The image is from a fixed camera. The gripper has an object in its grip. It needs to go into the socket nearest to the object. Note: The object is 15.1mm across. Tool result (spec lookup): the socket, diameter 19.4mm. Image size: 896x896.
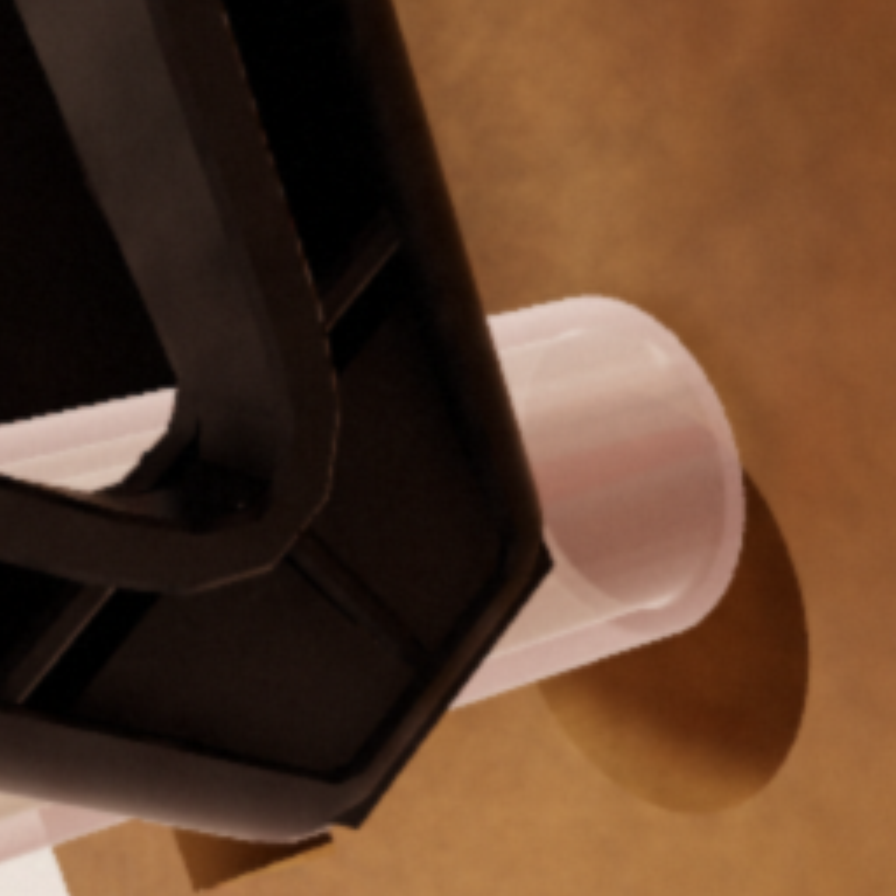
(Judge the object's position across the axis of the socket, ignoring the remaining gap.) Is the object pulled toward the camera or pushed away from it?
pulled
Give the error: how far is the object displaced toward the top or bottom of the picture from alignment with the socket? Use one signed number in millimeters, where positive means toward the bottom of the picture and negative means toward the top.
-6 mm
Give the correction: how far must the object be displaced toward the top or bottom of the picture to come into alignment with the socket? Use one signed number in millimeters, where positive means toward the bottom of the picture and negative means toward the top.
+6 mm
